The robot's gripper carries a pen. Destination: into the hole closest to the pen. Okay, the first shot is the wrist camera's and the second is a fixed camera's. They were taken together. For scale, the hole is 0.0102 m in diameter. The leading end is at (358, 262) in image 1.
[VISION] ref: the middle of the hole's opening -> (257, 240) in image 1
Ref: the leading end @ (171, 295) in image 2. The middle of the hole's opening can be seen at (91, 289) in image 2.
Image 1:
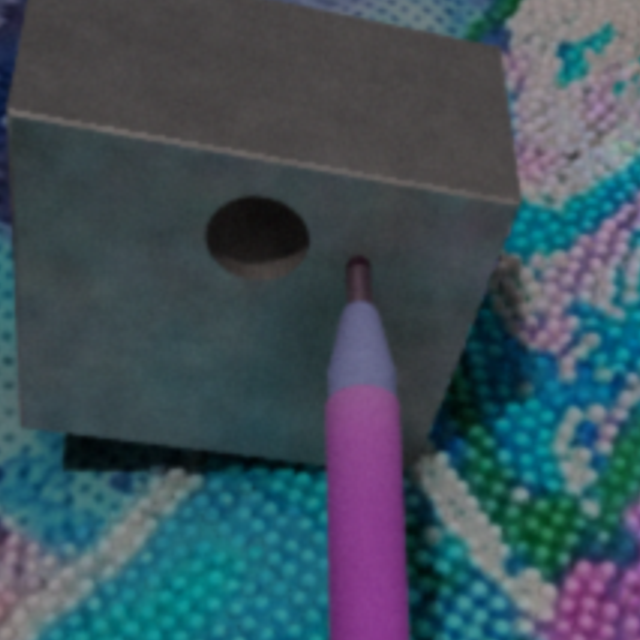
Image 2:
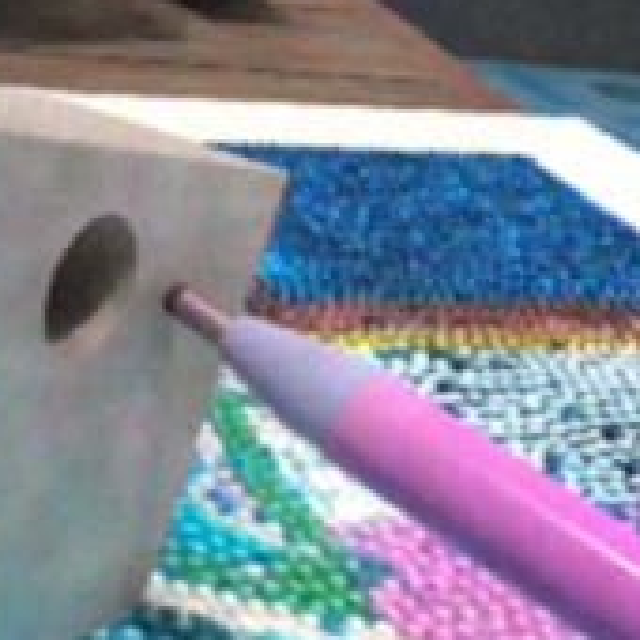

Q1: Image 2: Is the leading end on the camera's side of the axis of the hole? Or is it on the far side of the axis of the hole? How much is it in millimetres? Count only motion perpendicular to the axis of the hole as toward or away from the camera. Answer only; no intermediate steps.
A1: far side, 10.1 mm
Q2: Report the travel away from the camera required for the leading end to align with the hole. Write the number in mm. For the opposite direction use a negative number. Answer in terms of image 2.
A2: -10.1
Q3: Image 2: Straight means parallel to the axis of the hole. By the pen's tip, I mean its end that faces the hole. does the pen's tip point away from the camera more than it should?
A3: no
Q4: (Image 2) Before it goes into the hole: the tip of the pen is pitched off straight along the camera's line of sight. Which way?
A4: Toward the lens
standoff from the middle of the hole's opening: 0.5 mm
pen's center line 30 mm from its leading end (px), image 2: (515, 523)
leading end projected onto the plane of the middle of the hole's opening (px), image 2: (166, 293)
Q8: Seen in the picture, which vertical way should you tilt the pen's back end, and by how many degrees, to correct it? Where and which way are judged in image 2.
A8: Up, 10°
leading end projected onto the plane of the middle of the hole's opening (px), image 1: (358, 259)
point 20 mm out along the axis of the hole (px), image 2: (349, 398)
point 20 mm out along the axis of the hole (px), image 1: (253, 391)
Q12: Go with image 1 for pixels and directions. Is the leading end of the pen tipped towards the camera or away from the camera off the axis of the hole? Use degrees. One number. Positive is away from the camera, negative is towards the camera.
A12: -11
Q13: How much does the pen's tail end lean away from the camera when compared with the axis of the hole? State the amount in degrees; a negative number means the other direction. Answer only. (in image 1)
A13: 11
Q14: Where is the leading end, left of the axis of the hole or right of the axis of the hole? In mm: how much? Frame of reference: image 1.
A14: right, 10.0 mm
